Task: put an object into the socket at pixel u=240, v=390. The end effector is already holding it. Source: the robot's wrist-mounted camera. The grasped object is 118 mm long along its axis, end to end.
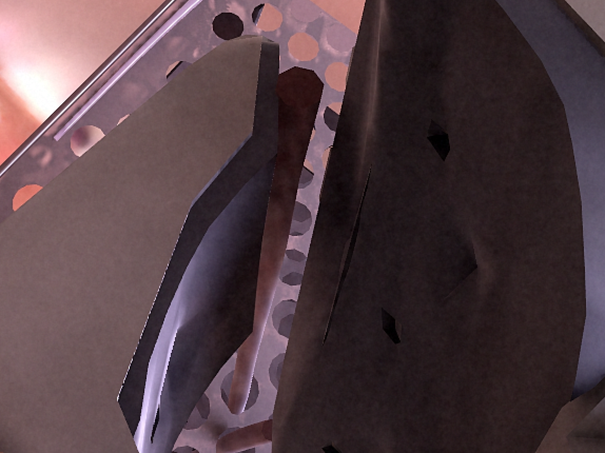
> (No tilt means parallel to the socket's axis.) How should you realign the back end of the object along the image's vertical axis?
Tilt it down
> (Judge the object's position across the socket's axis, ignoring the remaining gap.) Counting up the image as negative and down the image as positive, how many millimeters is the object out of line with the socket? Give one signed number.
+3.7 mm
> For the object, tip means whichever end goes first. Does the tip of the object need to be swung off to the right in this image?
No.
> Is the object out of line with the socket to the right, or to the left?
left
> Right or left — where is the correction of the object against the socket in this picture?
Right
